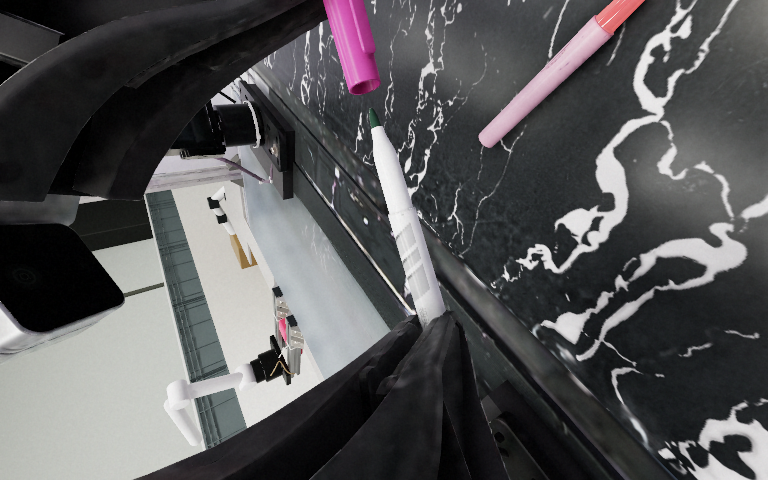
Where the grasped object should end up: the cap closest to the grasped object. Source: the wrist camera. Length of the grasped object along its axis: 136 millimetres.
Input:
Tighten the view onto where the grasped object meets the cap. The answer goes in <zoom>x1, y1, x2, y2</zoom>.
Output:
<zoom>250, 30, 410, 190</zoom>
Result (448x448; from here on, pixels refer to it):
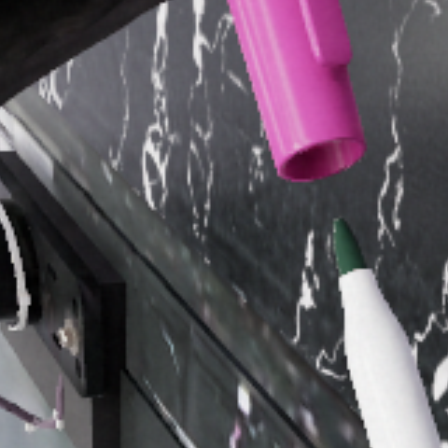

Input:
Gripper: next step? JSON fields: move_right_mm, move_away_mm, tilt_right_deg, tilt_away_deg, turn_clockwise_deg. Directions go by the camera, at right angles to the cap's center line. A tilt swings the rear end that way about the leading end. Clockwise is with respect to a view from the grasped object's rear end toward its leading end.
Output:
{"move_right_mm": 0.0, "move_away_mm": -3.4, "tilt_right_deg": -1, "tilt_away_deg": -1, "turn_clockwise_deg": 0}
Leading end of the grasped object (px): (338, 218)
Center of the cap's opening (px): (322, 160)
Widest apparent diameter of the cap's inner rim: 79 px
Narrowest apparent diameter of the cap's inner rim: 31 px
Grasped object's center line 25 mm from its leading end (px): (398, 419)
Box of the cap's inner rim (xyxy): [283, 141, 360, 178]
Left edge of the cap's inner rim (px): (284, 172)
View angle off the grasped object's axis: 73.8°
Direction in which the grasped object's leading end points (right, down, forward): [-0.29, -0.95, -0.10]
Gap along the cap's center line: 5.7 mm
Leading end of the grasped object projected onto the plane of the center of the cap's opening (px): (325, 171)
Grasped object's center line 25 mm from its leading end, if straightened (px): (393, 420)
